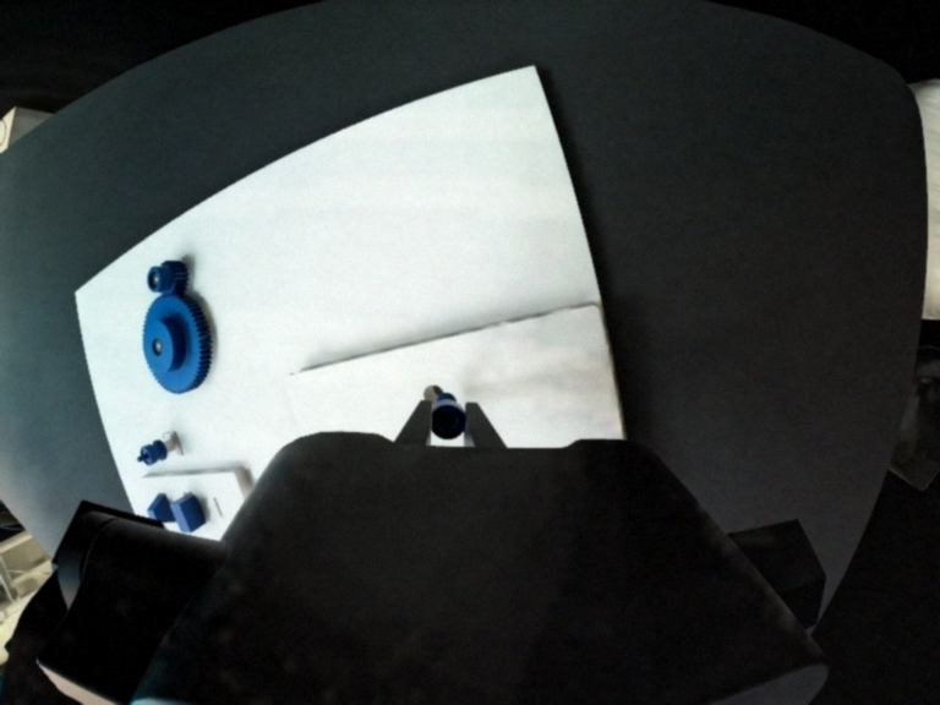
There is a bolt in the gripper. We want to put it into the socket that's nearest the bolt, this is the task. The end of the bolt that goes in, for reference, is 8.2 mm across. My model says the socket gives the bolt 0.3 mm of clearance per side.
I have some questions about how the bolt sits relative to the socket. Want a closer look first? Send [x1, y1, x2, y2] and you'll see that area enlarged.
[380, 330, 510, 460]
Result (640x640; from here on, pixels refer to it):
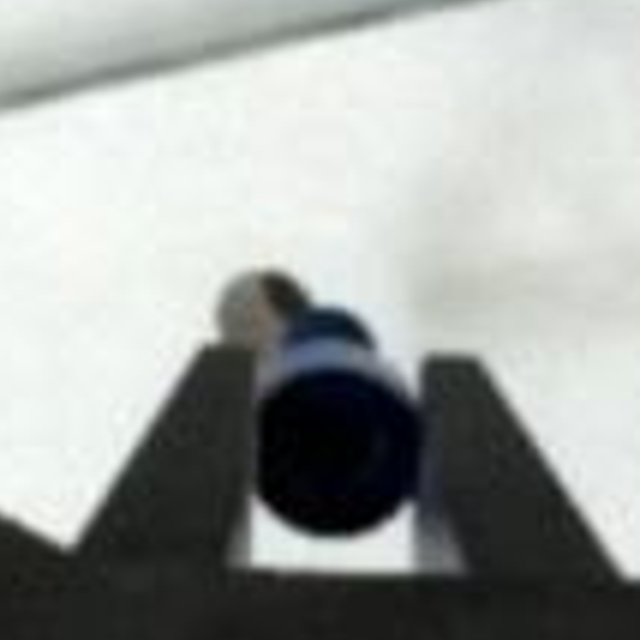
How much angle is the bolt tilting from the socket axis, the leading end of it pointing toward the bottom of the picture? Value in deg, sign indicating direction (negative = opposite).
1.5
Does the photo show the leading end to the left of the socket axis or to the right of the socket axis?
right
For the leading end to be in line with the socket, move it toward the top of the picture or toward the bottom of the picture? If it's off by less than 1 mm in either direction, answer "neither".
neither
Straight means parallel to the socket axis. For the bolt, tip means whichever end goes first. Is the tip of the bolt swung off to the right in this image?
No.
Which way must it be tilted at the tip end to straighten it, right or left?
right
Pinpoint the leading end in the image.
(327, 353)
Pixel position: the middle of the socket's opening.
(265, 320)
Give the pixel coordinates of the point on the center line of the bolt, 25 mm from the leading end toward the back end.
(330, 438)
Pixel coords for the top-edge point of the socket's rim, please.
(264, 269)
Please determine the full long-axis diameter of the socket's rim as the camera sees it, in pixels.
104 px
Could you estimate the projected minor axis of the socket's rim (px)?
95 px
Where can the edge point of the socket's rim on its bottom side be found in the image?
(266, 370)
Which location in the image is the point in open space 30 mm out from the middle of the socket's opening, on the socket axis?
(148, 420)
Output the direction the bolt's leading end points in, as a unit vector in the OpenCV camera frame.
[-0.06, -0.13, 0.99]
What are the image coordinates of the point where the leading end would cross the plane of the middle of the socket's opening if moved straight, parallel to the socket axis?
(351, 330)
